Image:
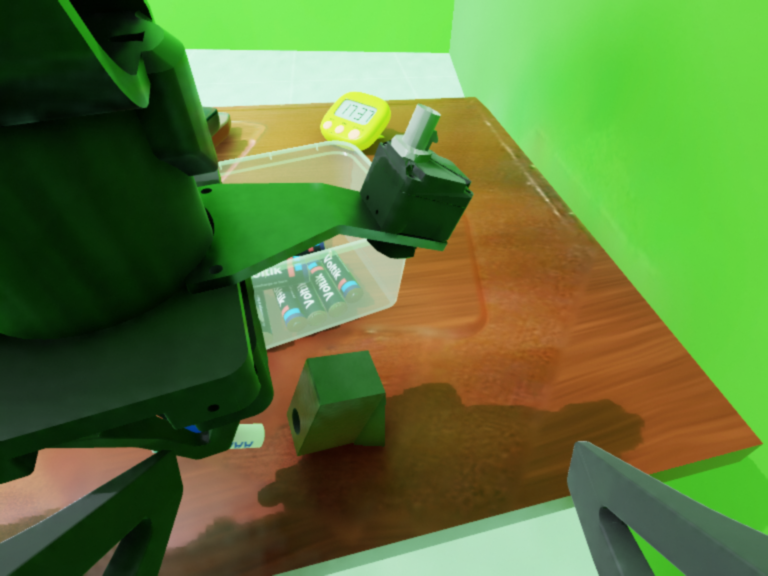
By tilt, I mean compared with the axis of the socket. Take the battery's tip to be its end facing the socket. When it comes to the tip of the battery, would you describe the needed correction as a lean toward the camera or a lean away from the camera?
Toward
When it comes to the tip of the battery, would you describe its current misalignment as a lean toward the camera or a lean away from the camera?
Away
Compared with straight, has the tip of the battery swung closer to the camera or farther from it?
farther
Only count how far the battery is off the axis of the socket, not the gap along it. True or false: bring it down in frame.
False
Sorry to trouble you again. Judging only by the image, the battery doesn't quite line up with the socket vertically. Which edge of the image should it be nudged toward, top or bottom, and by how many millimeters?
Top, 3 mm
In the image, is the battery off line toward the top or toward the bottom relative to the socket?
Toward the bottom
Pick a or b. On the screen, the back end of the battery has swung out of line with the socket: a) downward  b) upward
b
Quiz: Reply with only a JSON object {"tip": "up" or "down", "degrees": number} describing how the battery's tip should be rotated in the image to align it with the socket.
{"tip": "up", "degrees": 9.4}
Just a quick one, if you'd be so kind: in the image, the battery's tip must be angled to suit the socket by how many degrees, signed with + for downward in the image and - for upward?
-9.4°
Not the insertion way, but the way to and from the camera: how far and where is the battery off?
3 mm too close to the camera
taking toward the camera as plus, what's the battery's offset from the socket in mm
+3 mm
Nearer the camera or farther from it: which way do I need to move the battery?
Farther from it.
